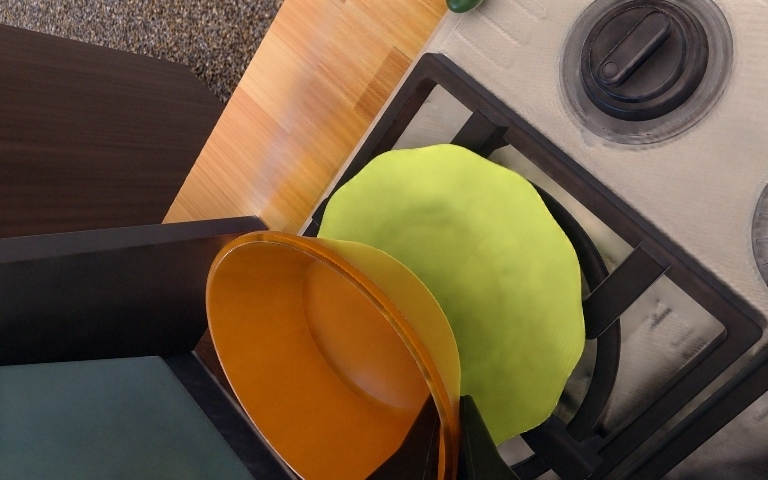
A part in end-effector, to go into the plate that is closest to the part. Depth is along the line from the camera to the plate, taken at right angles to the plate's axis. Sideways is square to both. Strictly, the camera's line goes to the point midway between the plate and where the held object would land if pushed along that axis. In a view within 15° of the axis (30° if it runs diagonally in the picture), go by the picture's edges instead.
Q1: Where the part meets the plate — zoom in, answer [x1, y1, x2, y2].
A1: [250, 40, 690, 480]
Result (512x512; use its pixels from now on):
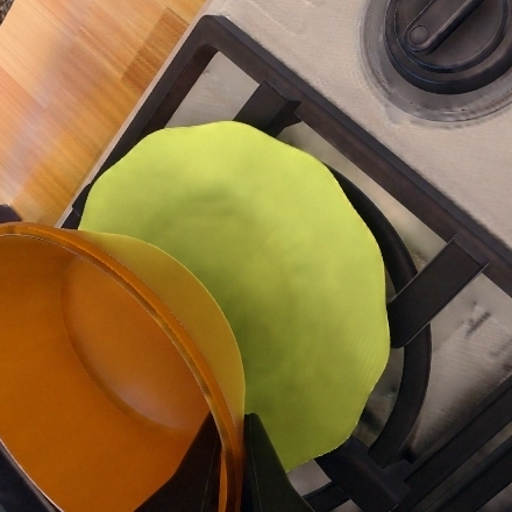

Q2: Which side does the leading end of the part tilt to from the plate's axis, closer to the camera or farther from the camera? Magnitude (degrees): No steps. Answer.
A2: Closer, 17.9°

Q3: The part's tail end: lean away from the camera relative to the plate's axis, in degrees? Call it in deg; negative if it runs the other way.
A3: 17.9

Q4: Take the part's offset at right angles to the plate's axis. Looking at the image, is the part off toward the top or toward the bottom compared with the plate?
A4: It's off toward the bottom of the image.

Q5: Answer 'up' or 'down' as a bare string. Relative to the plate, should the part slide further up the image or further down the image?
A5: up

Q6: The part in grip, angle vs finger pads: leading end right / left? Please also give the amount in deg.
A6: Right, 30.1°

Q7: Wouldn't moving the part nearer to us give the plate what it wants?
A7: No

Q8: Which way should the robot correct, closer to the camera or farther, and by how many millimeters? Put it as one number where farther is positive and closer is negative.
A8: +4 mm

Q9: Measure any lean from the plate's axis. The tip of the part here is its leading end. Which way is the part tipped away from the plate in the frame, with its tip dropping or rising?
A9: rising

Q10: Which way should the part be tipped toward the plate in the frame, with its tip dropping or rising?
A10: dropping

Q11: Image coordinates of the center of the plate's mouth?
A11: x=200, y=309

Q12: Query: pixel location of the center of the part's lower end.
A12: x=150, y=338

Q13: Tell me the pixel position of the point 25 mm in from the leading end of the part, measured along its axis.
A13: x=77, y=399

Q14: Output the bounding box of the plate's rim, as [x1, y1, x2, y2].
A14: [84, 167, 343, 450]

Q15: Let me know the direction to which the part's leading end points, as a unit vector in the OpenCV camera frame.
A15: [0.60, -0.41, 0.68]

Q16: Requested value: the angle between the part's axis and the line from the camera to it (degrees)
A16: 52.2°

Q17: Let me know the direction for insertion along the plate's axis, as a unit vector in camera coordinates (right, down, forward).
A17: [0.50, -0.07, 0.87]

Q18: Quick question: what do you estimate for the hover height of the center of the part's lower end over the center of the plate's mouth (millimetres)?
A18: 36 mm

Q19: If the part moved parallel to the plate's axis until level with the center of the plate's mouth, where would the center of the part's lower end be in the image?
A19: x=215, y=312

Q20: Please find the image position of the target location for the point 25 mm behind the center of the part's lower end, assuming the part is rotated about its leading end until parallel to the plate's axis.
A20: x=88, y=362
